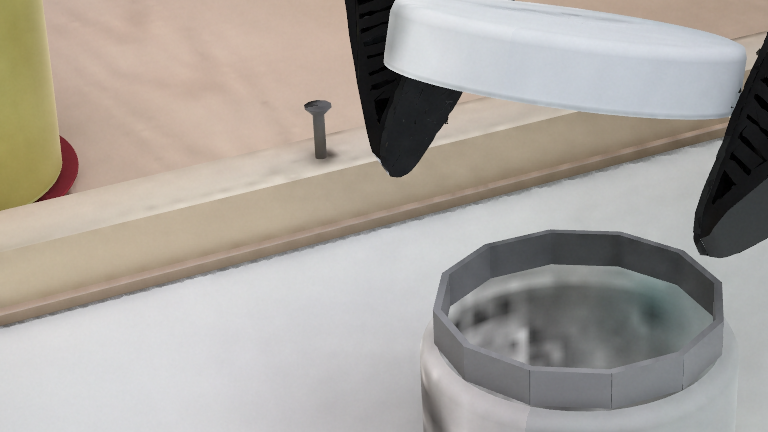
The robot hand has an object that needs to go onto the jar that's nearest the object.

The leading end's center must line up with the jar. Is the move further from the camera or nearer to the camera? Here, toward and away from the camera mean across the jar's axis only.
further

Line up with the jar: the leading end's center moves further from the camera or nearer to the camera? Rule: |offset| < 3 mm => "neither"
further

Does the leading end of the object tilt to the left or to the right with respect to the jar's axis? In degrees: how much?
8° left

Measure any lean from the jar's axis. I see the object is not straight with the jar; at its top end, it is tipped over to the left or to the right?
It is tipped to the right.

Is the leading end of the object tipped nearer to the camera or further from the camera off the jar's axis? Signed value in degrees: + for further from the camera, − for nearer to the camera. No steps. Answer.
-16

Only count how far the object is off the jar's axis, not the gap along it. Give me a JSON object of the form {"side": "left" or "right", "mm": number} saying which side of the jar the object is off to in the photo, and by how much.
{"side": "left", "mm": 3.5}

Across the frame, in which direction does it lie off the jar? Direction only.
left

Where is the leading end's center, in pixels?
(559, 84)

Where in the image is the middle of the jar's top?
(578, 295)

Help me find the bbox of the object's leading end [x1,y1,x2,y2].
[384, 54, 738, 119]

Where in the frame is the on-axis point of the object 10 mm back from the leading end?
(568, 25)

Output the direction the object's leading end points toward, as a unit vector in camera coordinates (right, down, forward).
[-0.12, 0.97, 0.21]

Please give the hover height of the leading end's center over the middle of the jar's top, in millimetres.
43.8

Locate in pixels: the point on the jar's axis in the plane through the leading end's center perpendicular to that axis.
(580, 72)

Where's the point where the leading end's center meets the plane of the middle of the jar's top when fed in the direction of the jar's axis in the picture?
(558, 310)
